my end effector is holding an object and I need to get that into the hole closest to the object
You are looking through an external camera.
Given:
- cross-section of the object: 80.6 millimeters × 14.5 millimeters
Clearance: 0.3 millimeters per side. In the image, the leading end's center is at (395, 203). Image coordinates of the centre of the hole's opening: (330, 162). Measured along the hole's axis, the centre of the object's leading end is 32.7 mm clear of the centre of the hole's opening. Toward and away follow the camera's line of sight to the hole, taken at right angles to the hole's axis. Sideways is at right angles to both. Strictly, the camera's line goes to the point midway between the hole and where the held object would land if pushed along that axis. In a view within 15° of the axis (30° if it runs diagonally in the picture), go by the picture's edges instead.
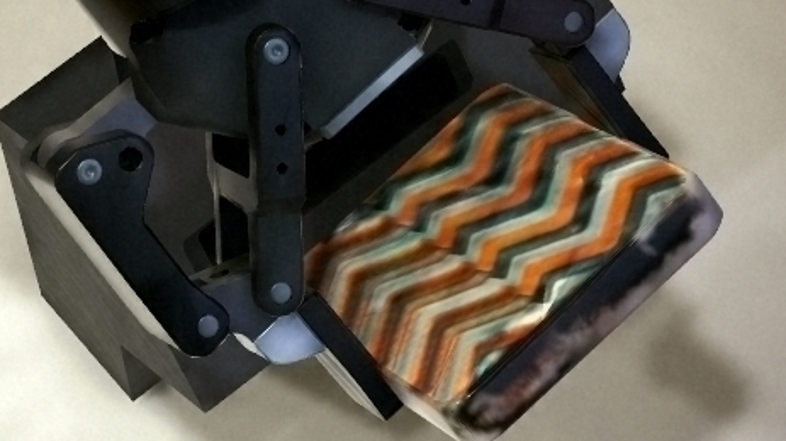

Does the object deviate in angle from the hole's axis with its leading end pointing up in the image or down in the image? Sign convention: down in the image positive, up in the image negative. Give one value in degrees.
+2
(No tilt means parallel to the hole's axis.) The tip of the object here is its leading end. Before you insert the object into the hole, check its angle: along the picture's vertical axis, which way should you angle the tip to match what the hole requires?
Up
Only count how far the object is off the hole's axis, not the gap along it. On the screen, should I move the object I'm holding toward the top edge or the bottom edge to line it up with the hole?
bottom
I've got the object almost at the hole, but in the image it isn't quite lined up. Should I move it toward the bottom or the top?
bottom
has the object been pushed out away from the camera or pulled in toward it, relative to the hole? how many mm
pulled in toward the camera, 2.3 mm
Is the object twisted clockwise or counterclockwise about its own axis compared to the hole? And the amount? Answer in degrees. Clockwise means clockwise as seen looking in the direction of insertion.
Counterclockwise, 7 degrees
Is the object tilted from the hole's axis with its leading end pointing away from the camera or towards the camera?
Away
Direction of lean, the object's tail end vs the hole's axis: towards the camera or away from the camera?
Towards
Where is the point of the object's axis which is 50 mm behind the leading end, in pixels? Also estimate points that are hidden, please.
(484, 253)
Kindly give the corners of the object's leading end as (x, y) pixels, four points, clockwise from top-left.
(269, 283), (489, 82), (520, 124), (302, 324)
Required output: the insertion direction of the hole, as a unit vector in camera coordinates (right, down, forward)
[-0.49, -0.36, 0.79]
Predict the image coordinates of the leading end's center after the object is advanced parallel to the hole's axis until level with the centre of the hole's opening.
(326, 156)
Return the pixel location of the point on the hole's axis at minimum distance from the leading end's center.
(399, 209)
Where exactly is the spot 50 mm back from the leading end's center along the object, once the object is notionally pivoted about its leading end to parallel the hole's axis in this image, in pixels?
(509, 280)
